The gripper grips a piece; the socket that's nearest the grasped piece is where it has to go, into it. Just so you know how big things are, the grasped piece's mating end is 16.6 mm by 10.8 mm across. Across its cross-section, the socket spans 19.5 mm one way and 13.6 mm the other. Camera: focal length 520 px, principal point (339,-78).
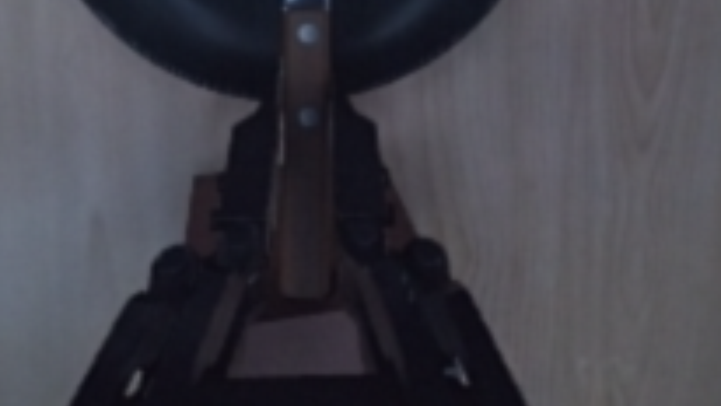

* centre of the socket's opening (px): (310,283)
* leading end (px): (305,287)
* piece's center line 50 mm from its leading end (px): (305,148)
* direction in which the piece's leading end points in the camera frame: [-0.01, 0.99, 0.12]
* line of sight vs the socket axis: 48.8 deg
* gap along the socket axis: 1.2 mm
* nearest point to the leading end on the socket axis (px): (310,280)
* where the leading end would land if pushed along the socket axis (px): (305,290)
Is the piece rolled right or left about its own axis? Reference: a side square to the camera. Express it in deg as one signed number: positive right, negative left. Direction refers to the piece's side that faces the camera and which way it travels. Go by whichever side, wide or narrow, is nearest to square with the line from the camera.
-5.6
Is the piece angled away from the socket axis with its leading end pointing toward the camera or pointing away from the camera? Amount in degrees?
away, 0.5 deg
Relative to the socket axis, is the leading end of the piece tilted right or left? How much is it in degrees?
0.0 deg
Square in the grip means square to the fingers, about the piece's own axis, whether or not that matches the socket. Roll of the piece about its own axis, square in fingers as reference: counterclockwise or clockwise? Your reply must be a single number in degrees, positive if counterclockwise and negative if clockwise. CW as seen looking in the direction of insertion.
-4.7
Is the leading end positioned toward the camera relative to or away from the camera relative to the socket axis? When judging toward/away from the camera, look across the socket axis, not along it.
toward
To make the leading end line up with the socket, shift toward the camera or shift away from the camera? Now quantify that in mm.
away, 2.9 mm
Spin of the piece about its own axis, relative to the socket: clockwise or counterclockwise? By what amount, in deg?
clockwise, 12.9 deg
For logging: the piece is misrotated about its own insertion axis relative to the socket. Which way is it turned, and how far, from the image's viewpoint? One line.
clockwise 12.9 degrees
